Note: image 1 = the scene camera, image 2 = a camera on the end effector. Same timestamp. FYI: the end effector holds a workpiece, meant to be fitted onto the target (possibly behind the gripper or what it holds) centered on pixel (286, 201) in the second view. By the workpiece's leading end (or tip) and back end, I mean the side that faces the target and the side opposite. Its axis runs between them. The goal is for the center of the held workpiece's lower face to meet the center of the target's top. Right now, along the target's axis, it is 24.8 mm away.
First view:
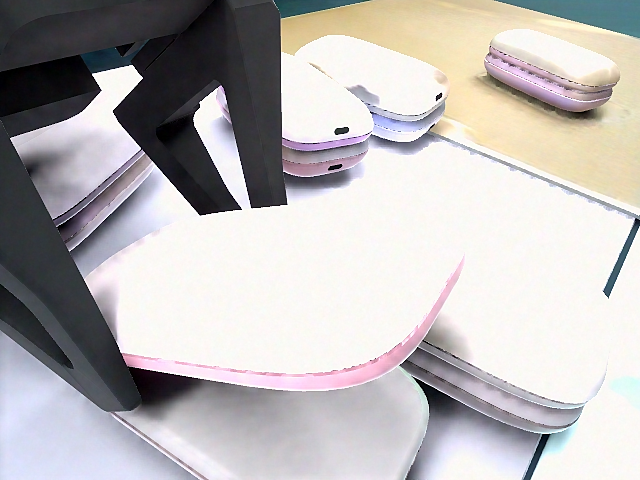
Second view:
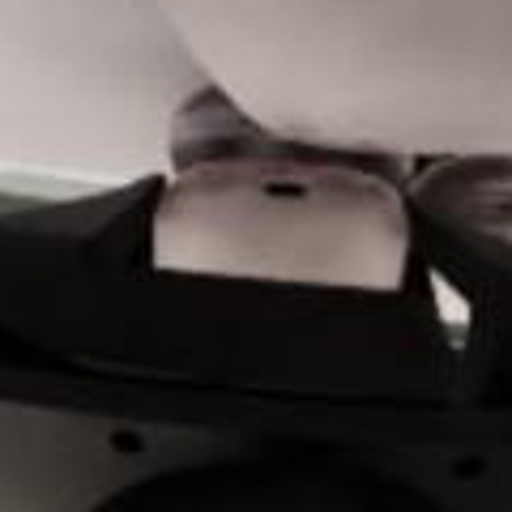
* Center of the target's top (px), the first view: [252, 366]
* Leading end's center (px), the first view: [258, 303]
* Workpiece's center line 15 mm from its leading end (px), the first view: [237, 247]
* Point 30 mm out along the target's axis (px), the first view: [259, 284]
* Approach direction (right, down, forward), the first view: [-0.14, 0.79, 0.60]
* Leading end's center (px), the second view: [276, 296]
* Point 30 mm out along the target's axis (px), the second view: [277, 317]
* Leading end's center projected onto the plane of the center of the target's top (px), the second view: [284, 202]
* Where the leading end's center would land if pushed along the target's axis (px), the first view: [252, 369]
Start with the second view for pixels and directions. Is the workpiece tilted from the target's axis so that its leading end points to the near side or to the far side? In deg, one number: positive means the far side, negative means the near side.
29
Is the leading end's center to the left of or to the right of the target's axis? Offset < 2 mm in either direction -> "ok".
ok
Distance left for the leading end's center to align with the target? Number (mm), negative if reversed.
-0.7
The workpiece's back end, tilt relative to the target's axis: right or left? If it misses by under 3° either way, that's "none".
none
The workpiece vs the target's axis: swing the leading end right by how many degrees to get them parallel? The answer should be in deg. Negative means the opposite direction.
1
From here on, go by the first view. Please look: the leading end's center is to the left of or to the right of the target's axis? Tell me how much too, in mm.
Right, 0.2 mm
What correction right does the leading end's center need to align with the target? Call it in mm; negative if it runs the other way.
-0.2
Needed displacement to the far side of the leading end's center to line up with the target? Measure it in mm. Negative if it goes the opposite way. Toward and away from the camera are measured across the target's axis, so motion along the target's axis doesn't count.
1.0
